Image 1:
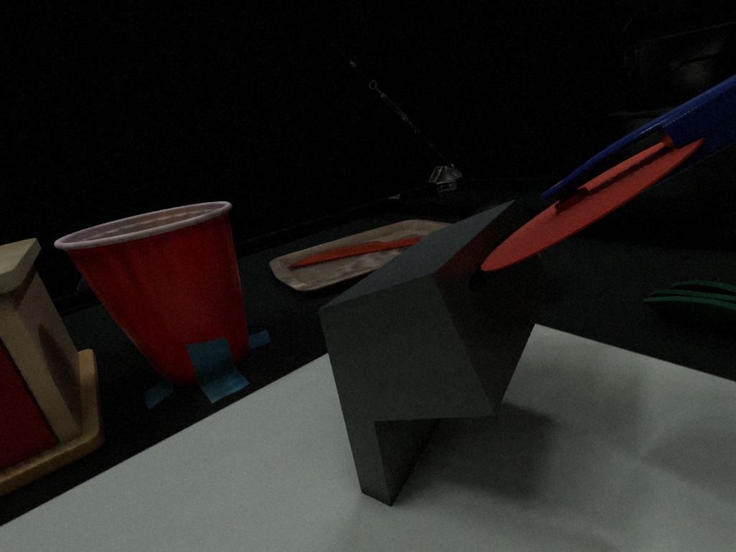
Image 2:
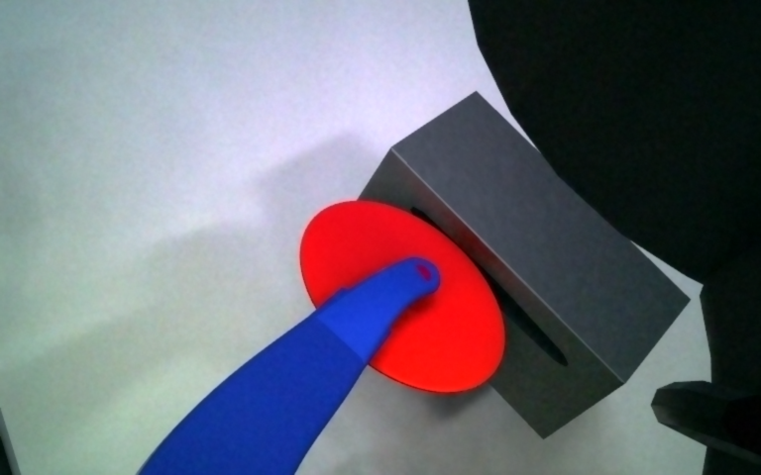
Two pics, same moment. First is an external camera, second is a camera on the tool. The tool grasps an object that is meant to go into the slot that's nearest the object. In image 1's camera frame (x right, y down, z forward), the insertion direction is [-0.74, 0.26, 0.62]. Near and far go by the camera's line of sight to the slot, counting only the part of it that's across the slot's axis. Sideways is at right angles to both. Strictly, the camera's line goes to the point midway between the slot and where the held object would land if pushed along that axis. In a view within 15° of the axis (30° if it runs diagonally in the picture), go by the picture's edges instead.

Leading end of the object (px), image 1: (482, 265)
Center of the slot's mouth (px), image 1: (498, 254)
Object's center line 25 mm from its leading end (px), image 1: (558, 218)
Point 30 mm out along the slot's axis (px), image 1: (591, 225)
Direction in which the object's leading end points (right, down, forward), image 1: [-0.72, 0.51, 0.47]
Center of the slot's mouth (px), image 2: (487, 285)
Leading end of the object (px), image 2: (443, 235)
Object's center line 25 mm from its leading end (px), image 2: (413, 280)
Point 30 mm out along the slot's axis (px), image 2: (426, 342)
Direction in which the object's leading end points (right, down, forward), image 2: [0.38, -0.47, 0.80]
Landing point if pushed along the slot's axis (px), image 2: (445, 233)
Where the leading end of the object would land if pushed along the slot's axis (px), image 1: (479, 265)

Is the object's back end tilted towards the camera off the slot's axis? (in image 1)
No

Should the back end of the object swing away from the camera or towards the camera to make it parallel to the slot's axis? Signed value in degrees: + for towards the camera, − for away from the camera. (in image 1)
8

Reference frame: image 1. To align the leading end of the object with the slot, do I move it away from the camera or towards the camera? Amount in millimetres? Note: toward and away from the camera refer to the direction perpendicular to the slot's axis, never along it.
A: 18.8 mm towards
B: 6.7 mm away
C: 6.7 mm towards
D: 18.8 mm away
D

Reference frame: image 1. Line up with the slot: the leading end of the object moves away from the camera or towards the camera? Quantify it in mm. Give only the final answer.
18.8 mm away

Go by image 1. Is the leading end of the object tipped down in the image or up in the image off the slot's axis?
Down

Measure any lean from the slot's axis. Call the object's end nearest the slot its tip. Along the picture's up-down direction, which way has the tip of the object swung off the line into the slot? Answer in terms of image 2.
Upward

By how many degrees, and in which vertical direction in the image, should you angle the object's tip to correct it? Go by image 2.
10° down
